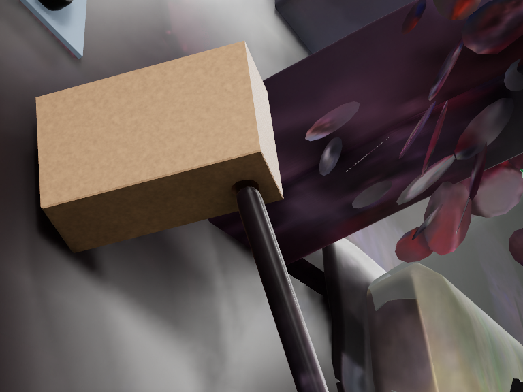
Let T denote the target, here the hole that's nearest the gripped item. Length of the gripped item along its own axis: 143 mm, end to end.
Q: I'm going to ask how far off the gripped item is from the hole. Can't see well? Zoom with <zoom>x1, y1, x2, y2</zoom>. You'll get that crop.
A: <zoom>170, 150, 300, 280</zoom>
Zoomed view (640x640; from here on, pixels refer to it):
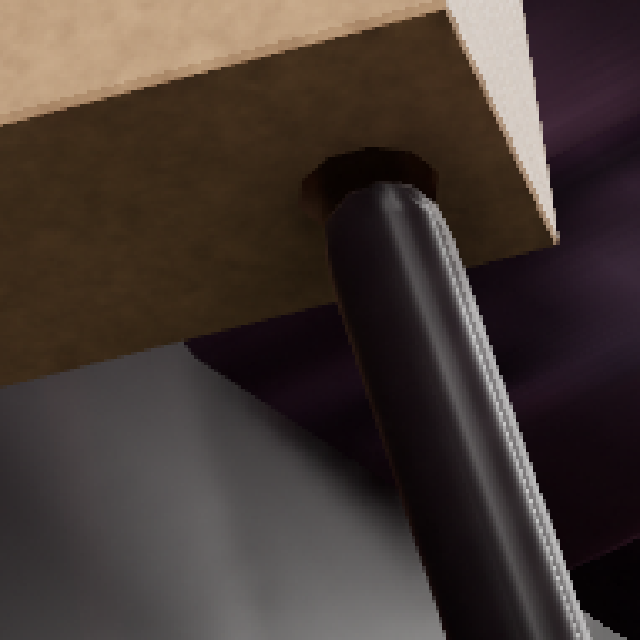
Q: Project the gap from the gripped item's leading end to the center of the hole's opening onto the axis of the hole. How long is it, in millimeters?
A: 2 mm
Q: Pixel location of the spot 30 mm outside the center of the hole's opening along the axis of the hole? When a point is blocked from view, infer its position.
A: [418, 549]
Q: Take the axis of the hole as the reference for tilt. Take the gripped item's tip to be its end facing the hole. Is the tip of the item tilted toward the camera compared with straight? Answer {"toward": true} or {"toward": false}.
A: {"toward": false}
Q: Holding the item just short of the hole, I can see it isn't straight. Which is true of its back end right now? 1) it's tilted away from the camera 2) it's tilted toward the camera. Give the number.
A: 2
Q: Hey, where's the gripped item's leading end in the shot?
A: [377, 218]
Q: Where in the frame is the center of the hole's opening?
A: [368, 190]
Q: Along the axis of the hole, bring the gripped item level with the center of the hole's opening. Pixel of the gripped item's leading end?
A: [374, 193]
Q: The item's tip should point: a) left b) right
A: b
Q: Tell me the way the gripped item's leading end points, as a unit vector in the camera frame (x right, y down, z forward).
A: [-0.23, -0.67, 0.71]
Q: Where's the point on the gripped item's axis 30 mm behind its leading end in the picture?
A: [478, 520]
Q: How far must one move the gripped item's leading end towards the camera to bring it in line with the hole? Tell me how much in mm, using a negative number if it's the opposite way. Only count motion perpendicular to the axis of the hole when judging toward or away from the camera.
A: 0
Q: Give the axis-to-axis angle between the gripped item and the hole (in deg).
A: 12°
